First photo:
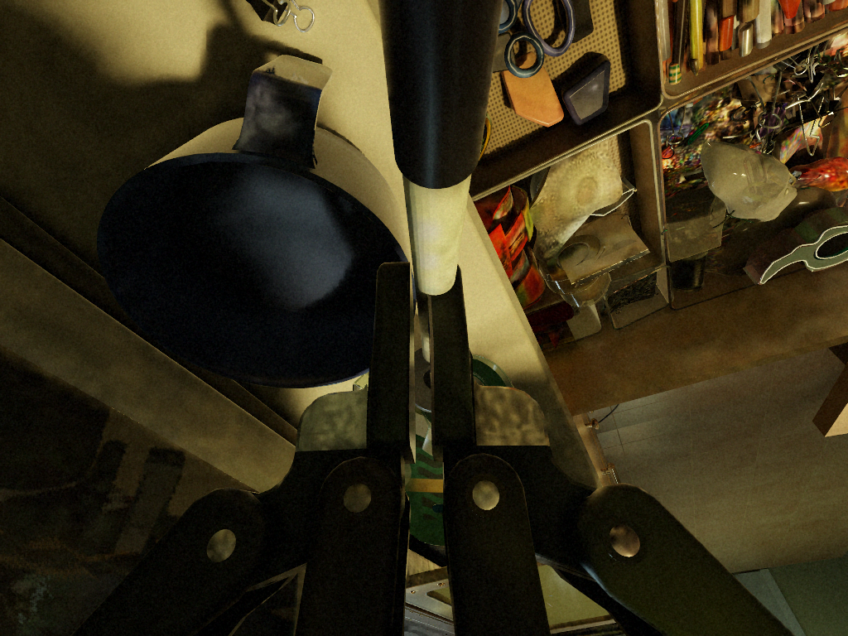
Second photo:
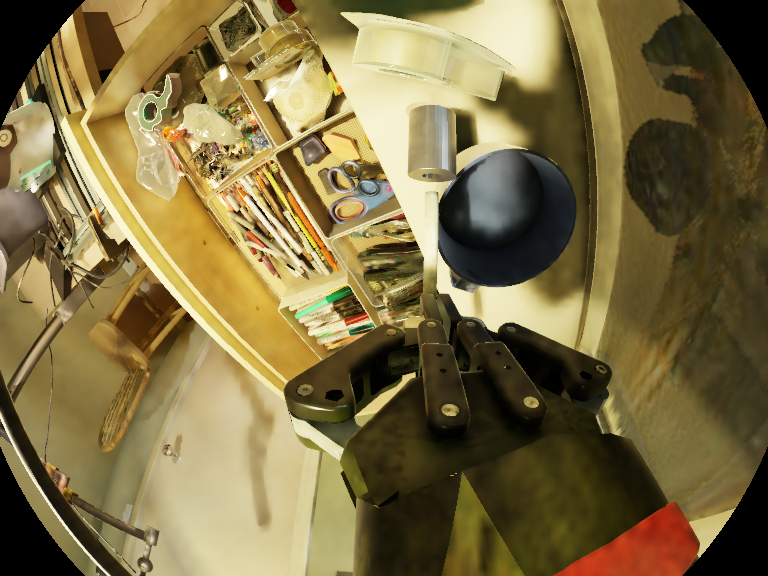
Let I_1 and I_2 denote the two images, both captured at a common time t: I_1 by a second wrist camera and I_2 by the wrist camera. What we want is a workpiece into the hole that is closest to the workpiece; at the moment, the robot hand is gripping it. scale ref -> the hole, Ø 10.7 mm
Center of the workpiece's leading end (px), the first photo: (433, 353)
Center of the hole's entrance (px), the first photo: (436, 376)
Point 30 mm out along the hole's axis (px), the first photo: (440, 368)
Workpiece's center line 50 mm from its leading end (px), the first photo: (433, 319)
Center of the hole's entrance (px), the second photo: (431, 176)
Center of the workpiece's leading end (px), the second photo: (431, 192)
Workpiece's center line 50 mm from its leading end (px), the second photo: (430, 277)
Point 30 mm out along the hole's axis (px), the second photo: (430, 228)
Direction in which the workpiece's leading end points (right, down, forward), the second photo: [0.01, -0.99, -0.15]
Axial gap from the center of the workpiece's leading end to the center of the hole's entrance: 7 mm
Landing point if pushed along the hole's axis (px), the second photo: (431, 180)
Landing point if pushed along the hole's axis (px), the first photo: (432, 356)
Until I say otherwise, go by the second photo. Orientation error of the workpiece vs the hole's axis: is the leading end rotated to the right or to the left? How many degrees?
Left, 1 degree
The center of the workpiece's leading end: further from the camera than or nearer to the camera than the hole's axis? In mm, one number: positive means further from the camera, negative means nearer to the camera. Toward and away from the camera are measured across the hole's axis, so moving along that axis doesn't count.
8
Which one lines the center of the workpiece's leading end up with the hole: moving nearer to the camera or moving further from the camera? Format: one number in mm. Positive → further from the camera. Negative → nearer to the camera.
-8
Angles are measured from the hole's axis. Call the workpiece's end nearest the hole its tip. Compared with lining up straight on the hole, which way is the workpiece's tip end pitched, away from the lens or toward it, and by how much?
Toward the lens, 2°
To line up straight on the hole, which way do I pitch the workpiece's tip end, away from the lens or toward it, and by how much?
Away from the lens, 2°
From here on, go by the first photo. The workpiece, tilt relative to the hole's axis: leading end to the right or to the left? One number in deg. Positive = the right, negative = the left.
2
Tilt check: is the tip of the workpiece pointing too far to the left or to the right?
right
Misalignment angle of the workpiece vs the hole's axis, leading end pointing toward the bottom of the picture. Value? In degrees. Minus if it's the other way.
2
